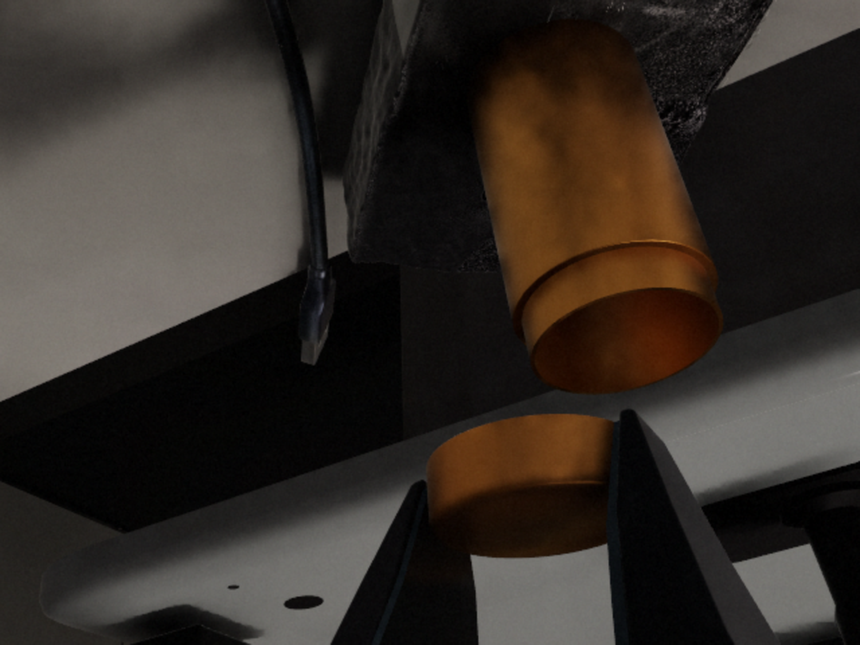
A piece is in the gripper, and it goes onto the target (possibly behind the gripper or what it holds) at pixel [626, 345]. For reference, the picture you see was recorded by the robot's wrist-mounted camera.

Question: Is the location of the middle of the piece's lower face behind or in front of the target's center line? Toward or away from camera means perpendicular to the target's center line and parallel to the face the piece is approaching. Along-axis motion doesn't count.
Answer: Behind

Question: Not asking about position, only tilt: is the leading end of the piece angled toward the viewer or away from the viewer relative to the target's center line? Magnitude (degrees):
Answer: Toward, 1.4°

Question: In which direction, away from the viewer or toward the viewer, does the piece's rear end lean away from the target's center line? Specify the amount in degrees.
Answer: Away, 1.4°

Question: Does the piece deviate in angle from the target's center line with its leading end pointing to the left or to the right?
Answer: Right
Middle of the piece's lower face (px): [533, 461]
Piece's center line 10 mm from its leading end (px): [541, 523]
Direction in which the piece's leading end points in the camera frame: [-0.06, -0.85, 0.53]
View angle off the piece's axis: 67.3°
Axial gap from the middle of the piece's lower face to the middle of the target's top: 14.1 mm
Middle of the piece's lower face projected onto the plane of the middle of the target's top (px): [517, 383]
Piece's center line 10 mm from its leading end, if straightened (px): [545, 522]
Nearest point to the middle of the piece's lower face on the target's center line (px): [649, 424]
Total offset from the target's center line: 18.5 mm
